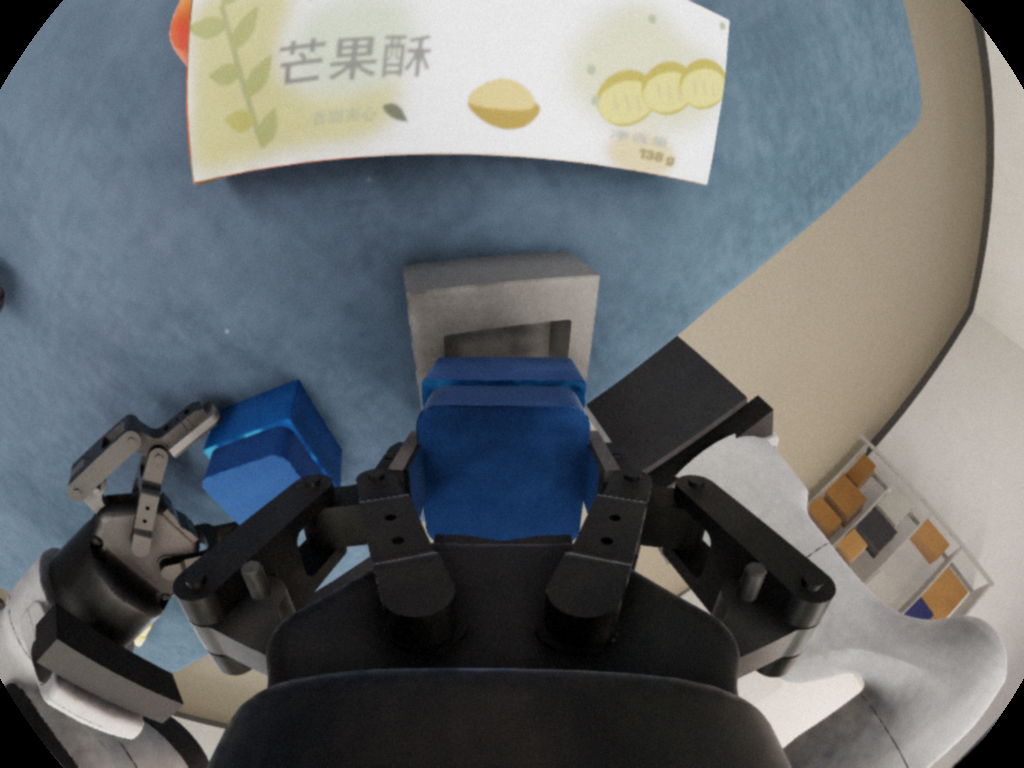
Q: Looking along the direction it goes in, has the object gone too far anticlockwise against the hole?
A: No

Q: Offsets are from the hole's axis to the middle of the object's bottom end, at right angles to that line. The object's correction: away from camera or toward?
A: Toward the camera.

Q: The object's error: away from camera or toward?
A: Away from the camera.

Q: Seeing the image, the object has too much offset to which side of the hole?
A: The left

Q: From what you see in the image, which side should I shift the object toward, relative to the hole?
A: The right

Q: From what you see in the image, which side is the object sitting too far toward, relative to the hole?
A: The left

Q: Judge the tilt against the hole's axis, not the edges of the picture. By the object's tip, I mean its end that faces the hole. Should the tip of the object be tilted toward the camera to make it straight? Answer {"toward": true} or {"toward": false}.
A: {"toward": true}

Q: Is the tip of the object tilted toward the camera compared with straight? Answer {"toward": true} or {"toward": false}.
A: {"toward": false}

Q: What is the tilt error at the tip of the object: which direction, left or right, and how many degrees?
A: Right, 8°

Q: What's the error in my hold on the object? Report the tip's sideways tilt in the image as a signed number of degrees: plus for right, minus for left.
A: 8°

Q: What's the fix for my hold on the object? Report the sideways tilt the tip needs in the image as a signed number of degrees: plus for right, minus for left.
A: -8°
